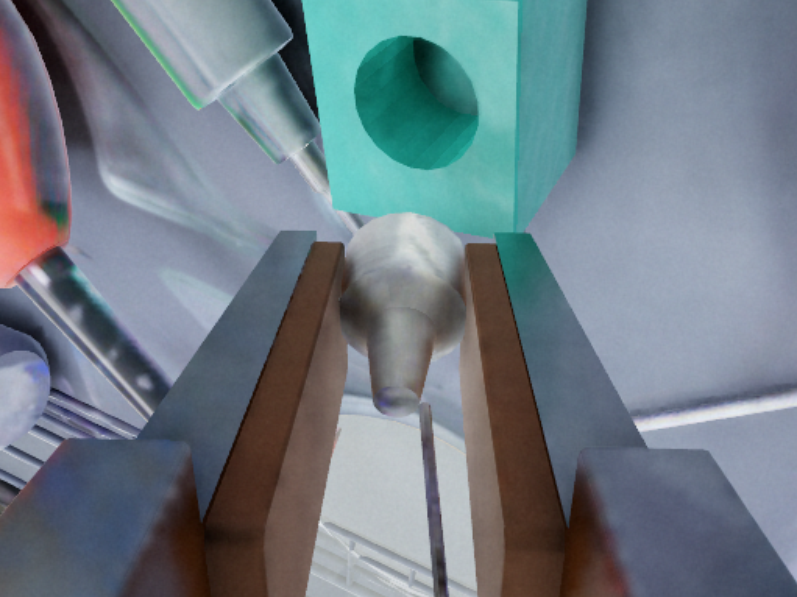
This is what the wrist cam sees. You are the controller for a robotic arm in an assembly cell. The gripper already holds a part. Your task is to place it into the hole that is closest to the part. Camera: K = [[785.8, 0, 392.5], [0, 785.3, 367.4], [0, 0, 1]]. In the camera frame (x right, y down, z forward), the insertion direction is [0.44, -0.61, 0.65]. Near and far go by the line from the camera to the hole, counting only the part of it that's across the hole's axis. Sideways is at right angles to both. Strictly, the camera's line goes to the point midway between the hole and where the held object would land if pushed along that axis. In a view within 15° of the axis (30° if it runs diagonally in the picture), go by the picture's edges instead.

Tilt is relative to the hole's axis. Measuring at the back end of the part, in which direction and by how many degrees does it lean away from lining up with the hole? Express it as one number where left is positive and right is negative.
-20°
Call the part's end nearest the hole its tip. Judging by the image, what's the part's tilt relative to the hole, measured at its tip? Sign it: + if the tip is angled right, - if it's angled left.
-20°
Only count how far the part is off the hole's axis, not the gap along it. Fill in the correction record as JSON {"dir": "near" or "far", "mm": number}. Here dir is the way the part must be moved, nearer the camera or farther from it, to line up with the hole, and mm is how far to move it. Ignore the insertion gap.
{"dir": "near", "mm": 1.4}
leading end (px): x=406, y=264
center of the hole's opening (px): x=414, y=106
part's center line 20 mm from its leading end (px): x=396, y=403
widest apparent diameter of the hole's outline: 141 px
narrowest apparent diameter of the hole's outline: 115 px
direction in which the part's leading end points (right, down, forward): [0.06, -0.71, 0.70]
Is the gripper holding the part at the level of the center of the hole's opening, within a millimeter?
no
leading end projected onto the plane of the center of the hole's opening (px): x=474, y=180
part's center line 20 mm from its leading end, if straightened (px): x=309, y=382
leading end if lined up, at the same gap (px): x=334, y=181
